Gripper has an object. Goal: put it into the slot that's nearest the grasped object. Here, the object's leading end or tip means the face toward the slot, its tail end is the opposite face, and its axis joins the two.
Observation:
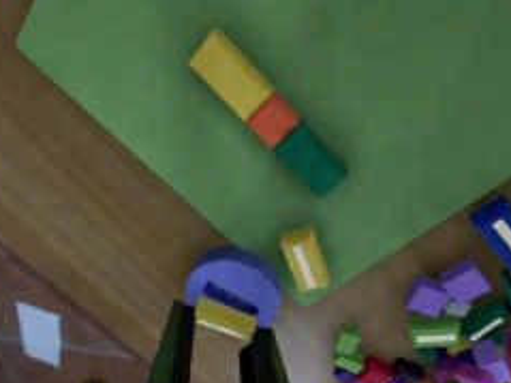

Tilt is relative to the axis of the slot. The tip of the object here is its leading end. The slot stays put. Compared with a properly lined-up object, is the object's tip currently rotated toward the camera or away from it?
The tip is rotated 6.7° toward the camera.
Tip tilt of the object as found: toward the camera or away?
As found, the tip is tilted 6.7° toward the camera.
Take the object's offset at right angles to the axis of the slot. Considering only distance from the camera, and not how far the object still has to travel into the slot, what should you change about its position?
Move it farther from the camera
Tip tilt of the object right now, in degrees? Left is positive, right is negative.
+9.2°
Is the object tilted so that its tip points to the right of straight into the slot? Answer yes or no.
no
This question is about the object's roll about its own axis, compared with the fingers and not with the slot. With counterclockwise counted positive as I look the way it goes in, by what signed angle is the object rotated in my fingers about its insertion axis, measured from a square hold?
-4.5°
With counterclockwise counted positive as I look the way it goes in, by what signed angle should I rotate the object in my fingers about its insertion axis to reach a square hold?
4.5°
